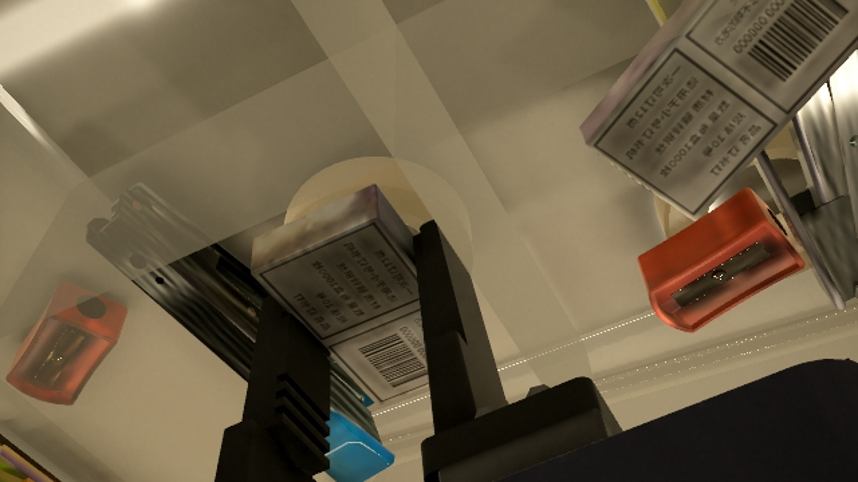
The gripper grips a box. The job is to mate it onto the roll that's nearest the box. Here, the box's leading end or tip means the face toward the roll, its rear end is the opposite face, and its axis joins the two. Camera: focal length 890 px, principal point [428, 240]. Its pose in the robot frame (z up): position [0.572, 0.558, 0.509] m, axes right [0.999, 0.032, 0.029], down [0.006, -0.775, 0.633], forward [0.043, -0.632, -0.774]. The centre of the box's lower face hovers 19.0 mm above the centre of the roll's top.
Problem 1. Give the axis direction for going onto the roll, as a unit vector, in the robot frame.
[0.00, 0.00, -1.00]
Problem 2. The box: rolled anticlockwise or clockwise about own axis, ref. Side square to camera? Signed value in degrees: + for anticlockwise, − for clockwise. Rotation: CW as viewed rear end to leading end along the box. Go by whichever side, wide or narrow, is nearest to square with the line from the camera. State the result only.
+27
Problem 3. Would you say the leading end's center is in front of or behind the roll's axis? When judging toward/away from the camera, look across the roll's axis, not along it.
In front
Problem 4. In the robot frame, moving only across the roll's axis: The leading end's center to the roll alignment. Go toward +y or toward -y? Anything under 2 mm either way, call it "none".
-y
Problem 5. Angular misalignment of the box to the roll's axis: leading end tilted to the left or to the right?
Left
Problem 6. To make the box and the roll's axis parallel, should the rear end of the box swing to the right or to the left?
Left
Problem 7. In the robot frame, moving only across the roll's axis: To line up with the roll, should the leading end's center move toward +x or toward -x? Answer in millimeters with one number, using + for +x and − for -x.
-0.1
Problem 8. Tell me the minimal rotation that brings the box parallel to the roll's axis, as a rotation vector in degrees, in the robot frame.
[-4, -3, 0]
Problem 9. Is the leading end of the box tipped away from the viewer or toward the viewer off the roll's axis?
Toward
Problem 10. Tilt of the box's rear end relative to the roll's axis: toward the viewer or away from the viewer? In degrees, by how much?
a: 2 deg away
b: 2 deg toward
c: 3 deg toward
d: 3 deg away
d
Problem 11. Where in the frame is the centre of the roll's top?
[377, 265]
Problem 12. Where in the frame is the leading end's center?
[375, 286]
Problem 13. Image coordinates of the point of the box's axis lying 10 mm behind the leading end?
[377, 320]
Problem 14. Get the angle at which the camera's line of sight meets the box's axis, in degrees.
46 deg
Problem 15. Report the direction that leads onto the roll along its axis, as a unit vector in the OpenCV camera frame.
[-0.03, -0.63, 0.77]
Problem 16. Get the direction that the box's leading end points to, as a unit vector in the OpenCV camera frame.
[-0.09, -0.68, 0.73]
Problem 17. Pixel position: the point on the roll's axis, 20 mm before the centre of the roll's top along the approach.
[375, 323]
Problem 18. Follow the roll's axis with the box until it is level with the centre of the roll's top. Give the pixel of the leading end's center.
[377, 232]
